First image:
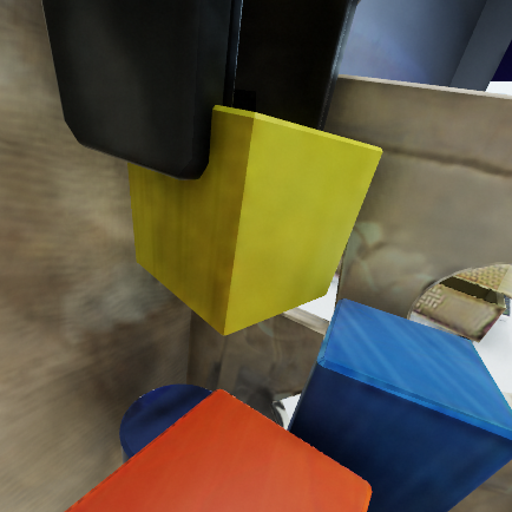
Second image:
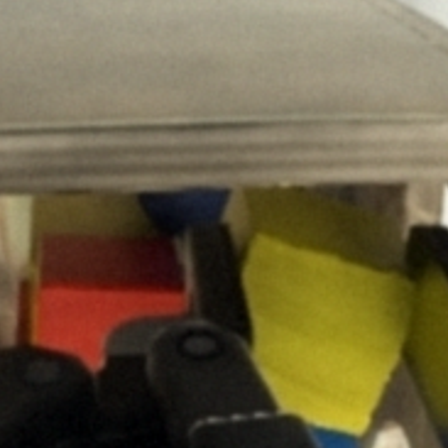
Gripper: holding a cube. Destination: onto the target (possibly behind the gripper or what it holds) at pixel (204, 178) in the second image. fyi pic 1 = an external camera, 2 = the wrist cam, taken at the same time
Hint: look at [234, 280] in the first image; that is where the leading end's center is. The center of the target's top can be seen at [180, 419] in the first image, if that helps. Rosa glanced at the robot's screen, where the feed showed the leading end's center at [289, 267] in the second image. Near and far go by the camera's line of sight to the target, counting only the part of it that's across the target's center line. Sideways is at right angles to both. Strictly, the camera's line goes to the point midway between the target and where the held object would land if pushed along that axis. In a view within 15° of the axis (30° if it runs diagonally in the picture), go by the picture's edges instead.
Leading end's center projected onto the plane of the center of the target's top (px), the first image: [214, 403]
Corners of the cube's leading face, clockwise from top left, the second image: [238, 171], [393, 217], [335, 355], [186, 316]
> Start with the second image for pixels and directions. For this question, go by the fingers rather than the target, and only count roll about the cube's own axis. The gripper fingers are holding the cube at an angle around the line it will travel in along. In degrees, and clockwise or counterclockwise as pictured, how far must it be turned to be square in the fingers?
17 degrees, counterclockwise
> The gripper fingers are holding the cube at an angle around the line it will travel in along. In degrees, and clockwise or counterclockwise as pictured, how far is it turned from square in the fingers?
17 degrees, clockwise
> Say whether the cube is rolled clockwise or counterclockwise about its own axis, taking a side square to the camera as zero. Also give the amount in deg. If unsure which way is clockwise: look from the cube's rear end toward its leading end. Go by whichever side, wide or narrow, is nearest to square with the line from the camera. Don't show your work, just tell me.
Clockwise, 36°
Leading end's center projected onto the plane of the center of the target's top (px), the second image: [252, 194]
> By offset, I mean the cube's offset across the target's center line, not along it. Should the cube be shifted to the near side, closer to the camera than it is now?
Yes
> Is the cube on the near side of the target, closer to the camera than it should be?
No
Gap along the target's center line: 38.2 mm
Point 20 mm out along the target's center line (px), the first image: [183, 361]
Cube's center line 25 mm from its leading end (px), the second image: [310, 333]
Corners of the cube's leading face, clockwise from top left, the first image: [135, 262], [241, 247], [327, 296], [223, 339]
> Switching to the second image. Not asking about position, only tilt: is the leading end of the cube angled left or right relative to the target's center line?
Right
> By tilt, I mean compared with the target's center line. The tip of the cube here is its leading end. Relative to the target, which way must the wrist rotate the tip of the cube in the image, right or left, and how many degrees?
Left, 4 degrees
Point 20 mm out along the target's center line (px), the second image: [218, 212]
